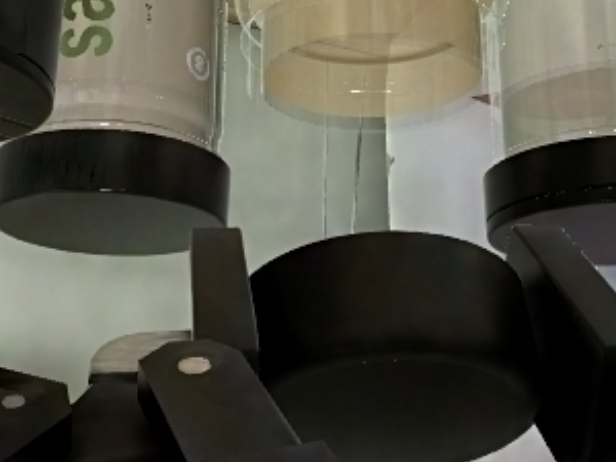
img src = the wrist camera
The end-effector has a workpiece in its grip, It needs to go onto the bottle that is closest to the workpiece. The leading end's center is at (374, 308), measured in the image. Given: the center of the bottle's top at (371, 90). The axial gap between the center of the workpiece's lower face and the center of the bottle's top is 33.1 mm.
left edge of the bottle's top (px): (246, 93)
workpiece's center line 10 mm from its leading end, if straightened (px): (376, 381)
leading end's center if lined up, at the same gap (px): (374, 309)
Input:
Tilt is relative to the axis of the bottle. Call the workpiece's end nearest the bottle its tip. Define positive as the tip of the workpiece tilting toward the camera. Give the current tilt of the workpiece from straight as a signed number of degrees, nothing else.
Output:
-17
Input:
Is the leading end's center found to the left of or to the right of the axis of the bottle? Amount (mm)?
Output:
0 mm
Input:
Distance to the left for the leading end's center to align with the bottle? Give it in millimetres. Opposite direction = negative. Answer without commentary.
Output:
0
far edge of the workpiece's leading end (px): (379, 374)
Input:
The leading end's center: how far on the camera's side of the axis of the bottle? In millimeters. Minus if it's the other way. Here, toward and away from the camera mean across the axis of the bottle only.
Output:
0
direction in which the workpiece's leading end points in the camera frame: [0.00, -0.79, 0.62]
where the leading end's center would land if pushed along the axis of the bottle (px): (371, 90)
